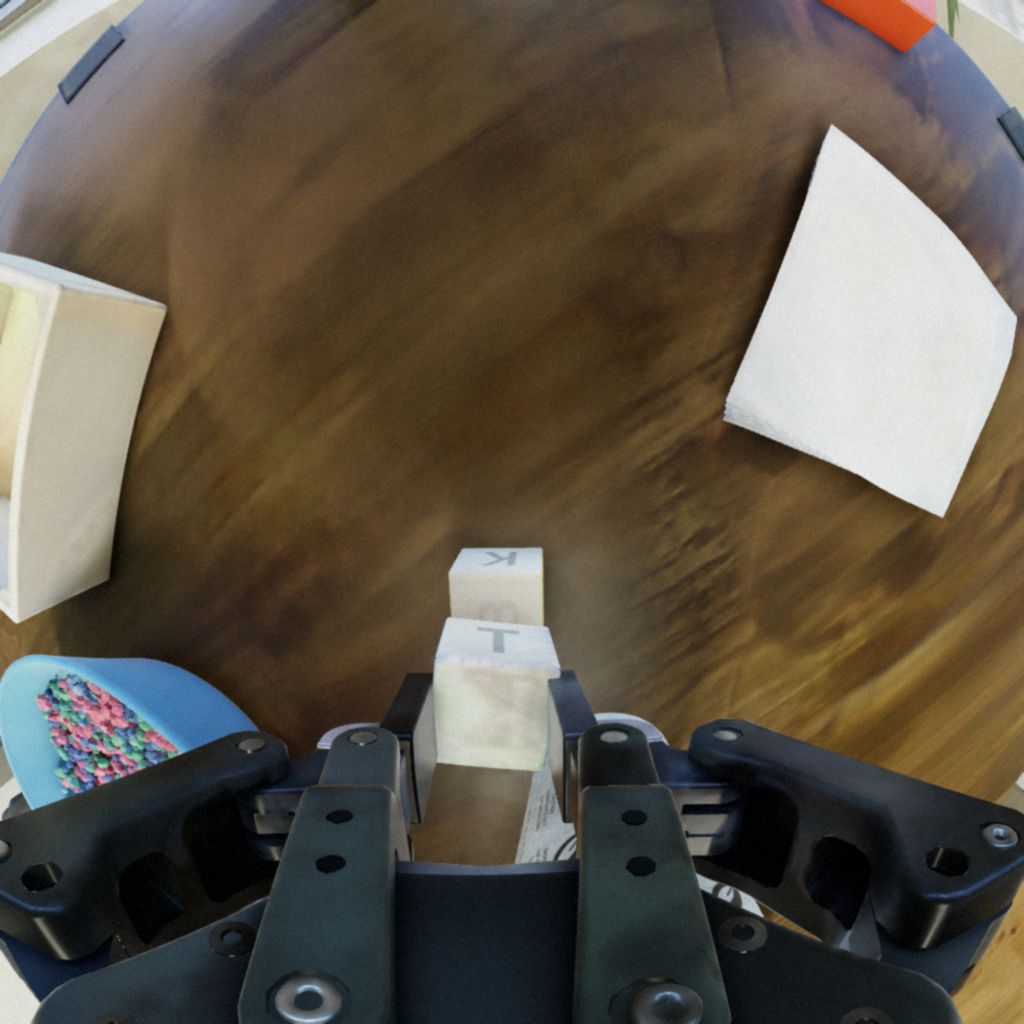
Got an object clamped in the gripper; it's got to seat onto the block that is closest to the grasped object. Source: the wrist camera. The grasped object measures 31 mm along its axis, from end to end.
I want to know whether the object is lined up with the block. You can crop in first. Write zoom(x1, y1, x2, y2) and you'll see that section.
zoom(350, 490, 640, 780)
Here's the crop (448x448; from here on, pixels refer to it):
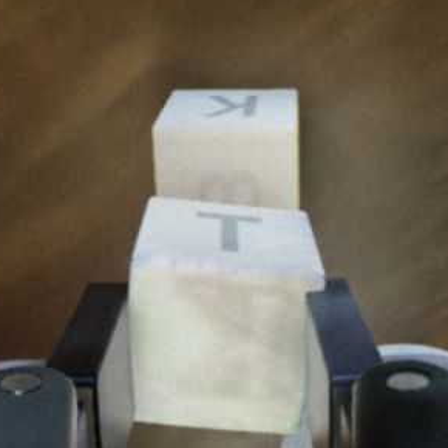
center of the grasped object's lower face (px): (219, 275)
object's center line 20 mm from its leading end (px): (220, 321)
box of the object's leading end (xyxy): [136, 194, 307, 349]
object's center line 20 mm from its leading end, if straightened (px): (209, 330)
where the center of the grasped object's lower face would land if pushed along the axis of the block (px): (226, 242)
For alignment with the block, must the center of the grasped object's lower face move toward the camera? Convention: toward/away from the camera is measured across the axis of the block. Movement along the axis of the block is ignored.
yes
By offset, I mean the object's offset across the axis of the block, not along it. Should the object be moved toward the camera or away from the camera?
toward the camera
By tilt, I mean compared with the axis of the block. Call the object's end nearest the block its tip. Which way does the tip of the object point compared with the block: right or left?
Left
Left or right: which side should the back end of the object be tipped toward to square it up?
Left
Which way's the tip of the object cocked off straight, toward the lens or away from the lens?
Away
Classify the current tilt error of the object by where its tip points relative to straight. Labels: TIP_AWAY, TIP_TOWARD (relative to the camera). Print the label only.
TIP_AWAY
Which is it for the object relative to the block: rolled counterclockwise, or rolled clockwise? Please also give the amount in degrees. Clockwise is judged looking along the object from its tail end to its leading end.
7.8° clockwise
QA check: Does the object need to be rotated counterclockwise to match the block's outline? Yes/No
Yes
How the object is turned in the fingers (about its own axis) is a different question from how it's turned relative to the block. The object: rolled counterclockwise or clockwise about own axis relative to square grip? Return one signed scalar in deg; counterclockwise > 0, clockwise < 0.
-7.7
